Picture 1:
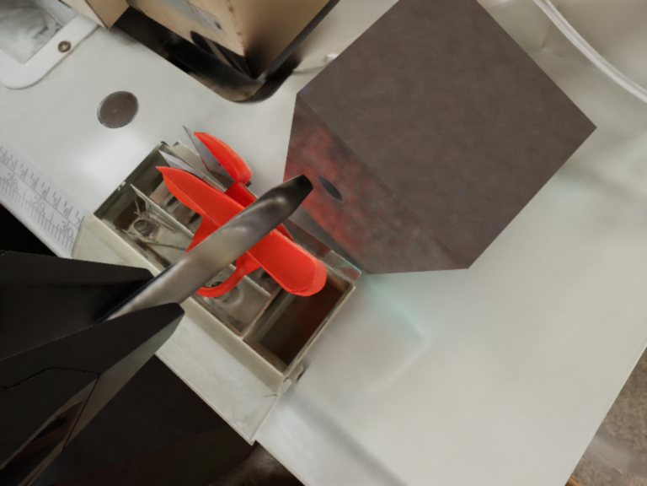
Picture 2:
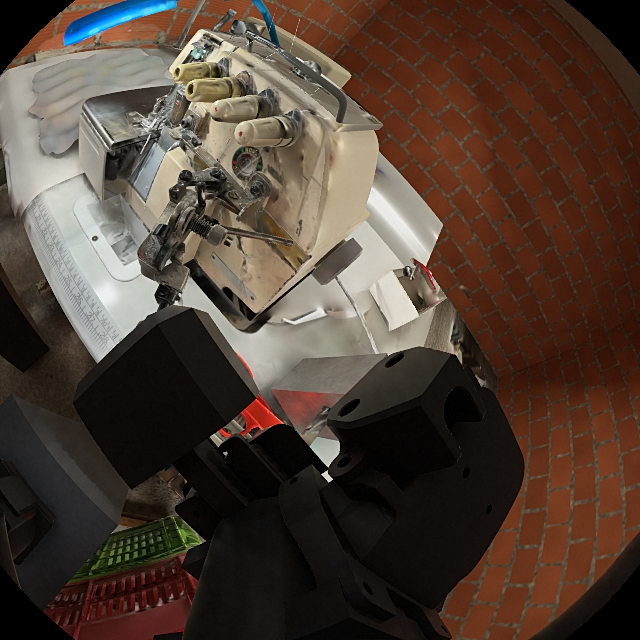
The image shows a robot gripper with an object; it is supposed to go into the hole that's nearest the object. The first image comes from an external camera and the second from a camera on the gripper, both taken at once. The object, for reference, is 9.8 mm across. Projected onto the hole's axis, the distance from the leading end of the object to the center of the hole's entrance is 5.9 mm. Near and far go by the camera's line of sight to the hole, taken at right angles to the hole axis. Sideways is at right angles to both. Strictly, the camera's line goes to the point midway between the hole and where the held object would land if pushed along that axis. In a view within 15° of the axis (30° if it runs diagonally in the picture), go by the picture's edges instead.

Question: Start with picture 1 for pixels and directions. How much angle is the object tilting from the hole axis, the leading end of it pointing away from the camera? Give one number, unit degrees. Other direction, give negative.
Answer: +8

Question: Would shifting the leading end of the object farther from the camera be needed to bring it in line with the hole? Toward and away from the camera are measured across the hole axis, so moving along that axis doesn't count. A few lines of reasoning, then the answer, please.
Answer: Picture 1: leading end at (306, 182), hole at (330, 188)
Picture 2: leading end at (328, 410), hole at (328, 411)
Let g be the gap along the axis, d the offset away from picture 1's camera, and s the offset downward in picture 1
s ≈ -6.9 mm
In picture 1 it looks 3.9 mm out along the axis: 0.97 g + 0.25 d + 0.01 s = 3.9
In picture 2 it looks 0.0 mm across the axis (right is positive): -0.69 d + 0.72 s = 0.0
Solving: g = 5.9 mm, d = -7.2 mm
Final answer: Yes

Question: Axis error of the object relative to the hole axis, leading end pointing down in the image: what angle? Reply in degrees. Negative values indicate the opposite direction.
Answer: +5

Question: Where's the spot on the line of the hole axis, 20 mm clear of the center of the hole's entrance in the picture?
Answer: (287, 231)

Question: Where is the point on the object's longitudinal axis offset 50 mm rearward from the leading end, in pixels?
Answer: (171, 288)

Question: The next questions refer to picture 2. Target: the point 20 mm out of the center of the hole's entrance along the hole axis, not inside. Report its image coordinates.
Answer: (314, 427)

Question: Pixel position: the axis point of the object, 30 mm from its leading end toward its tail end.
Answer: (308, 435)

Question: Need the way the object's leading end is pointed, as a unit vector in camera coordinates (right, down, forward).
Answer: [0.47, -0.36, 0.80]

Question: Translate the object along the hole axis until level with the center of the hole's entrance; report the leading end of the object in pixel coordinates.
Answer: (332, 405)

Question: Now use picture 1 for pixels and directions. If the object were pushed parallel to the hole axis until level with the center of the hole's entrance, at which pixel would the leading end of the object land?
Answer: (319, 169)

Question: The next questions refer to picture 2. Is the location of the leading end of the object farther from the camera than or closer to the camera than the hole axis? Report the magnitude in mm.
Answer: Closer, 9.9 mm

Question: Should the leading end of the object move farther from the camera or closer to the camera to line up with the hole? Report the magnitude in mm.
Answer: Farther, 9.9 mm

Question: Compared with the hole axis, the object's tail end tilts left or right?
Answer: Right

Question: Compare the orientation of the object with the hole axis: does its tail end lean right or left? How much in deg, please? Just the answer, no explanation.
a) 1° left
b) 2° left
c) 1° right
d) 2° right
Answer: d
